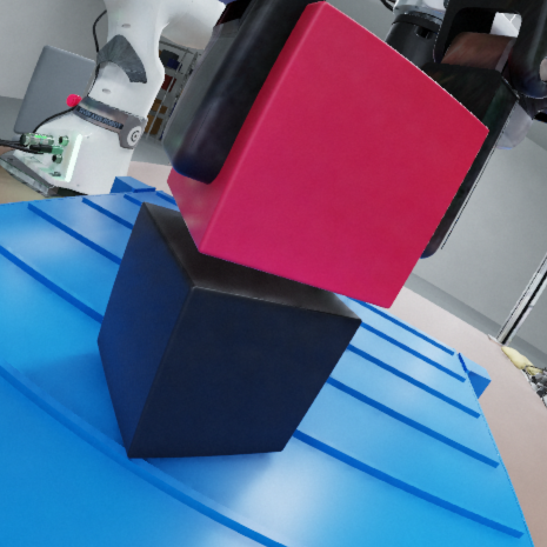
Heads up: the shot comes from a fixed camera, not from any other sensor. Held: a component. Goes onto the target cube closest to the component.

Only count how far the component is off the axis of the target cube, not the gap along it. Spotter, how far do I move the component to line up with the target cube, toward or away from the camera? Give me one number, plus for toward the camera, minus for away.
-2 mm

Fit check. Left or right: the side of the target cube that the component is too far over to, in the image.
Right

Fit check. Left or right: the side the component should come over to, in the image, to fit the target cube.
Left

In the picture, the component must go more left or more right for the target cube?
More left
